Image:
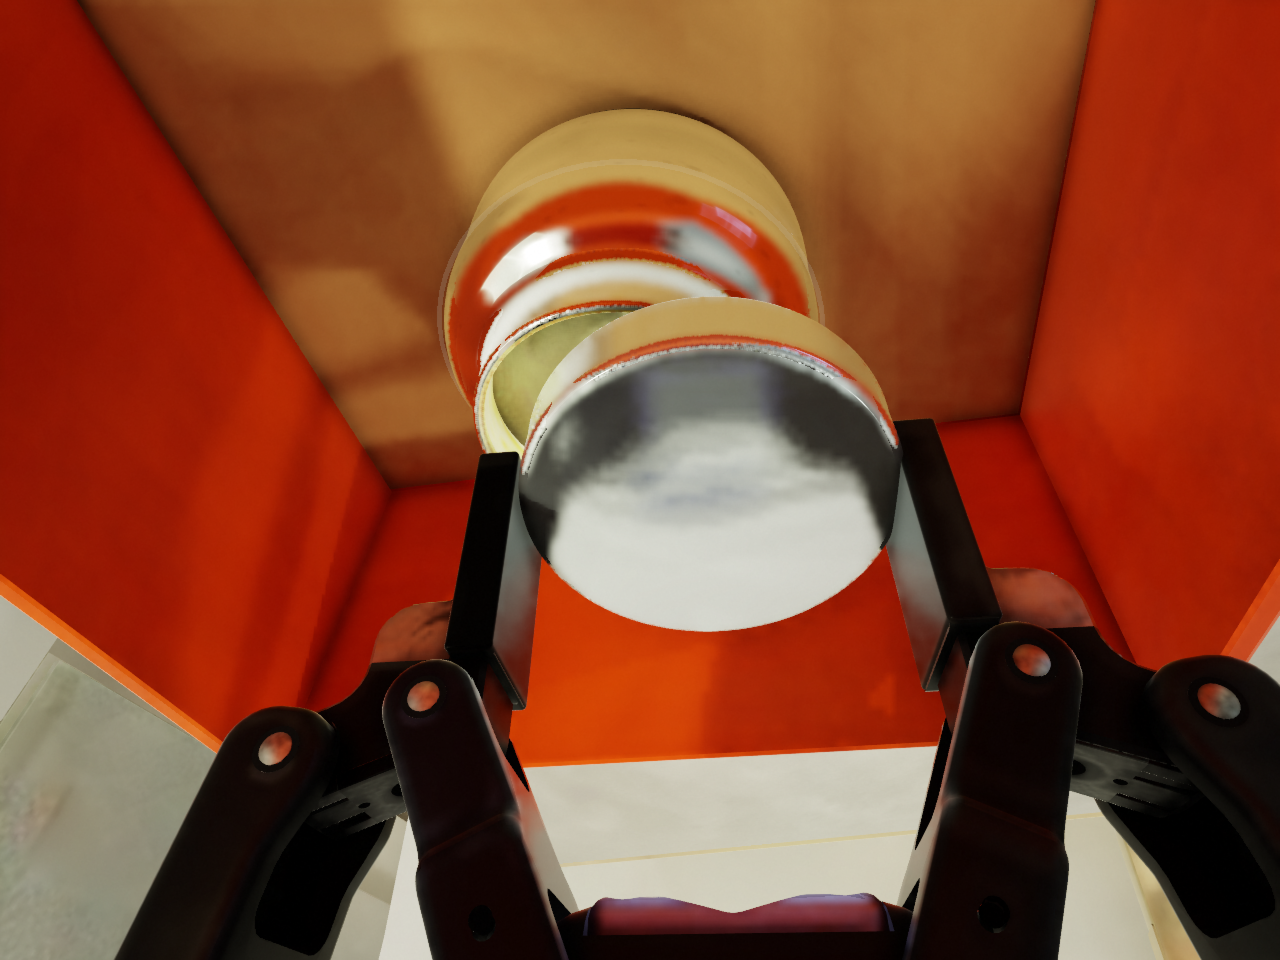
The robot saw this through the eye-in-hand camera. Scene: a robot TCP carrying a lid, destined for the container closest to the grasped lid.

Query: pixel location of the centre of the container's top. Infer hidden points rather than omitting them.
(622, 433)
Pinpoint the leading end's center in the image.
(706, 460)
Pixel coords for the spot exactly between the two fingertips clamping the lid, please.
(705, 454)
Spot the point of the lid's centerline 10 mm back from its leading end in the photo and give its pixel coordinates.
(708, 496)
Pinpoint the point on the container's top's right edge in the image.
(775, 438)
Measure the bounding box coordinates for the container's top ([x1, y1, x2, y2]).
[471, 303, 775, 531]
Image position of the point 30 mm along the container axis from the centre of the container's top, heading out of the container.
(612, 553)
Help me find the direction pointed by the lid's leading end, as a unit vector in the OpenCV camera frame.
[0.04, -0.63, 0.78]
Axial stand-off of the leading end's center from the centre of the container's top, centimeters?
1.22 cm
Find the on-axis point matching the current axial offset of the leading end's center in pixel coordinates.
(619, 477)
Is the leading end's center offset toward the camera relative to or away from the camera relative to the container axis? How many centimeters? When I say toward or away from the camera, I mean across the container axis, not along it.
Toward, 0.51 cm
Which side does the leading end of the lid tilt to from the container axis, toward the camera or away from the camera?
Away
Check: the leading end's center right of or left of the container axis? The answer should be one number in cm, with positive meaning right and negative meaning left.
1.57
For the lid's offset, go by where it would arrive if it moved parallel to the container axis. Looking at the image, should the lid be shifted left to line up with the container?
Yes
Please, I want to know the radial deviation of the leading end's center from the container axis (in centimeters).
1.65 cm
